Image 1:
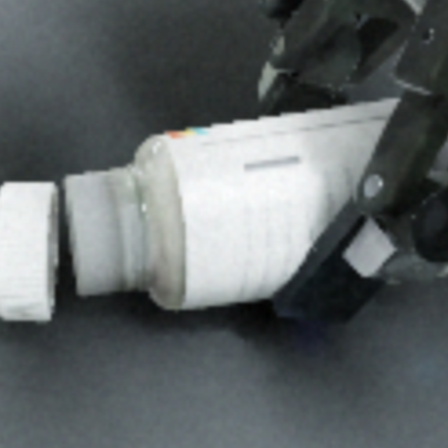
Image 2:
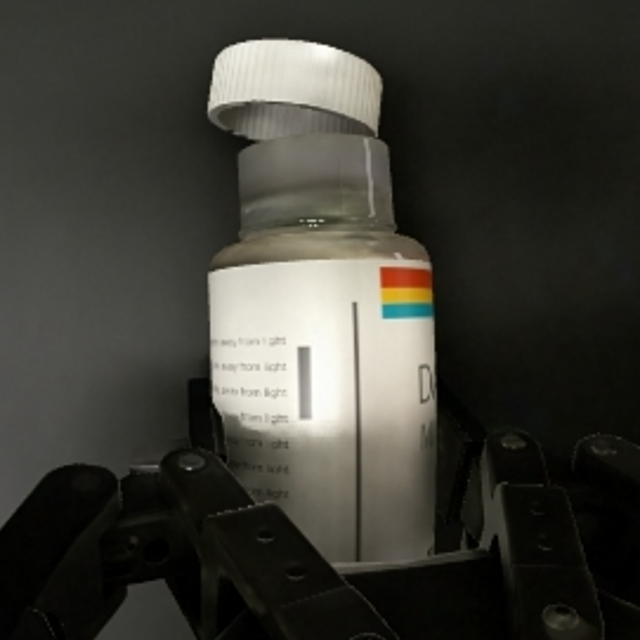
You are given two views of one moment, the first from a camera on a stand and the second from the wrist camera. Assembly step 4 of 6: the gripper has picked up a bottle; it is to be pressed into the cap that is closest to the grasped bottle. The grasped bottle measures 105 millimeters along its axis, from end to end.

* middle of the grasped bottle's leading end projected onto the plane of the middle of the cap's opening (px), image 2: [315, 130]
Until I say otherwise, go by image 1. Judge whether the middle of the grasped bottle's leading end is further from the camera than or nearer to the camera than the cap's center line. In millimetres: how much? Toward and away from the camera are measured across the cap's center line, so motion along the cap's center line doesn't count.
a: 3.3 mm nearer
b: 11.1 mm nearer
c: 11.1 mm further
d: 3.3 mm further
d
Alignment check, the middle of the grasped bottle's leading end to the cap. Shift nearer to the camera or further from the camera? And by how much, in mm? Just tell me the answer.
nearer, 3.3 mm
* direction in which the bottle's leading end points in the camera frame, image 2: [-0.03, -1.00, 0.08]
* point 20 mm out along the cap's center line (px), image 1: [122, 254]
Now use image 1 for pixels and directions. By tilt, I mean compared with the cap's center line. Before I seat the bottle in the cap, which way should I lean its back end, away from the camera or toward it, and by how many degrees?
Toward the camera, by 5 degrees.
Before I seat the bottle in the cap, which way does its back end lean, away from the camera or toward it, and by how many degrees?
Away from the camera, by 5 degrees.
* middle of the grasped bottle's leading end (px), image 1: [72, 237]
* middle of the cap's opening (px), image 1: [51, 252]
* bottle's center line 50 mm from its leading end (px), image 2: [323, 373]
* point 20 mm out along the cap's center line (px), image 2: [280, 211]
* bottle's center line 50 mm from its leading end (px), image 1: [246, 212]
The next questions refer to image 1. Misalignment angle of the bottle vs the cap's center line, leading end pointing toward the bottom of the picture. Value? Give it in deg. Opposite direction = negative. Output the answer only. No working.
+9
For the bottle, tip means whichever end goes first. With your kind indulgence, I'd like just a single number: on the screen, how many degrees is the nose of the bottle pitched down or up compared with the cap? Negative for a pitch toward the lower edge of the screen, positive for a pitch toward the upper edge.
-9°
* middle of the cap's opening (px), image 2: [291, 127]
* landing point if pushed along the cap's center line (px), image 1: [53, 236]
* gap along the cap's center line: 5.6 mm
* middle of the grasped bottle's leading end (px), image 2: [312, 154]
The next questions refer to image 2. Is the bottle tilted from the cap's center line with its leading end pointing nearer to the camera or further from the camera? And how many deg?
further, 2 degrees
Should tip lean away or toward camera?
toward
